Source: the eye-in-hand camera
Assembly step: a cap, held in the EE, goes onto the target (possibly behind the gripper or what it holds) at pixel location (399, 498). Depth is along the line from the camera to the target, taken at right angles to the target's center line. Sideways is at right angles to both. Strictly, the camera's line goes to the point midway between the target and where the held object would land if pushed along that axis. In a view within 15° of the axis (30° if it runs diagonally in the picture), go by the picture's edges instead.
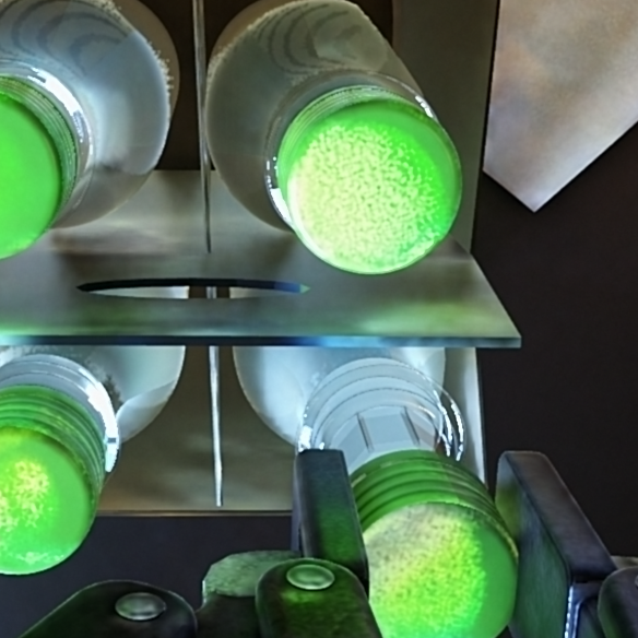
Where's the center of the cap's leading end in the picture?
(409, 527)
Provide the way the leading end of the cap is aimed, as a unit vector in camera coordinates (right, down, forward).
[-0.01, -0.27, 0.96]
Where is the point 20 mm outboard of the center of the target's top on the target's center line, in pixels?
(422, 563)
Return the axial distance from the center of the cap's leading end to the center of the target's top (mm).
6 mm
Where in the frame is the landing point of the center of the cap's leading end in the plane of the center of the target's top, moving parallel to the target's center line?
(403, 509)
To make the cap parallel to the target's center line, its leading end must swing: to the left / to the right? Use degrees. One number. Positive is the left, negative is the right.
-1
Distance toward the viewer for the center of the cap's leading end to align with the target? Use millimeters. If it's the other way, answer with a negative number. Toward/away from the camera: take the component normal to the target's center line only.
2
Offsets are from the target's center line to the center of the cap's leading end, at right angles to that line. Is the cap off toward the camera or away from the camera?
away from the camera
